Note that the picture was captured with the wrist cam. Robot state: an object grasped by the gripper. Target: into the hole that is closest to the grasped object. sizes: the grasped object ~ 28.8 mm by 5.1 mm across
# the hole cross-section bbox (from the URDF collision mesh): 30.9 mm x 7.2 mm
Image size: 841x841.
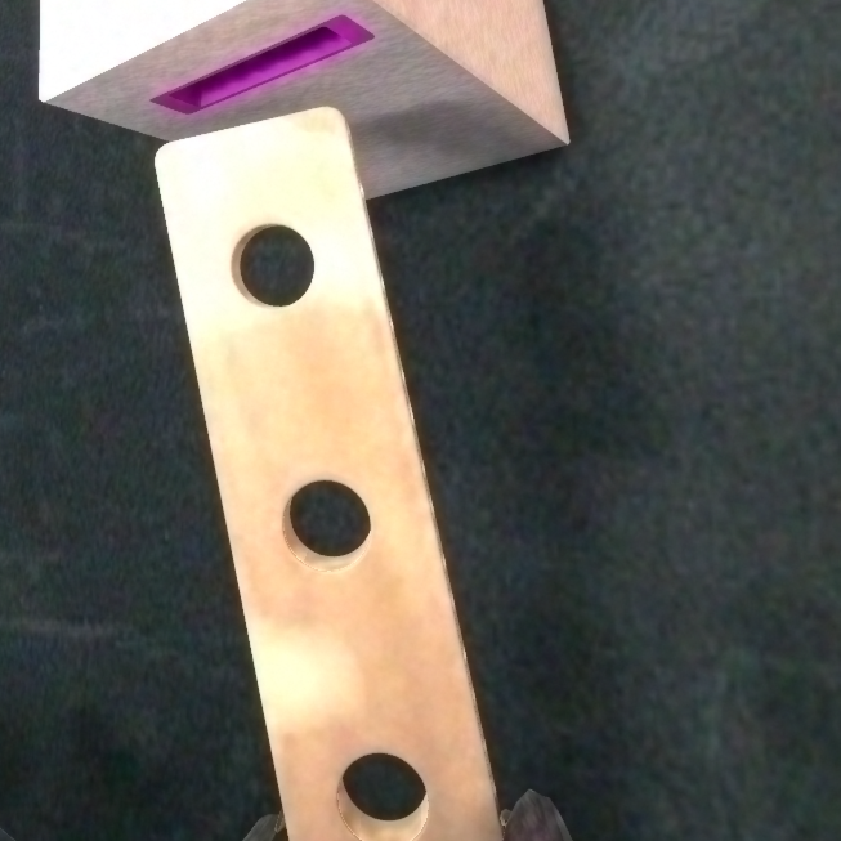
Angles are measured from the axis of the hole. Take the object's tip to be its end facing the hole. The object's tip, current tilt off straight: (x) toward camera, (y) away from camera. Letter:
x

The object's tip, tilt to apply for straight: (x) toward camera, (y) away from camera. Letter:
y

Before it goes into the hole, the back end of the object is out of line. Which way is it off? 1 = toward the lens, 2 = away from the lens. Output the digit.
2

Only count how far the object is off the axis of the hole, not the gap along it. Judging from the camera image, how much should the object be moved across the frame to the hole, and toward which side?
1.7 mm toward the right

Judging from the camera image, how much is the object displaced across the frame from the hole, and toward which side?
1.7 mm toward the left

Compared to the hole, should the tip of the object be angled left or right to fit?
Right.

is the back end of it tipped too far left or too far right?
right

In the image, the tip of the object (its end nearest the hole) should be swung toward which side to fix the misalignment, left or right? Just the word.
right
